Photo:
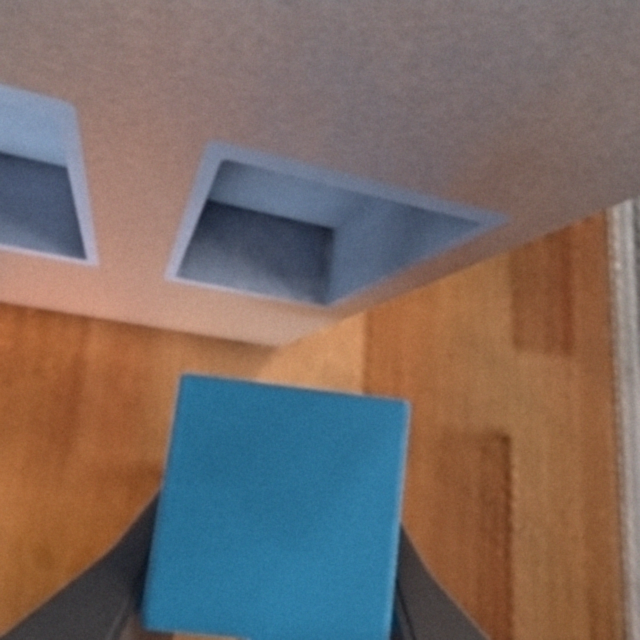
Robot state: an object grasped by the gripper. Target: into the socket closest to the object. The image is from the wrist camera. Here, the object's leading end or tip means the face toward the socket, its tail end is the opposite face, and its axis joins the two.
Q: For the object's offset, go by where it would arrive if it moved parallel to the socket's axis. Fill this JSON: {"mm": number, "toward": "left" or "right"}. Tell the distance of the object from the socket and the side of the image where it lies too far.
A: {"mm": 2.9, "toward": "right"}
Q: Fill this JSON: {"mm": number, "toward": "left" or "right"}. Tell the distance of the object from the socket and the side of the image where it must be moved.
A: {"mm": 2.9, "toward": "left"}
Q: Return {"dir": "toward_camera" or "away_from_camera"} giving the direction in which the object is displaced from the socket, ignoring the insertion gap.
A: {"dir": "away_from_camera"}
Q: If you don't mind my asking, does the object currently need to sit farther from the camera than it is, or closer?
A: closer
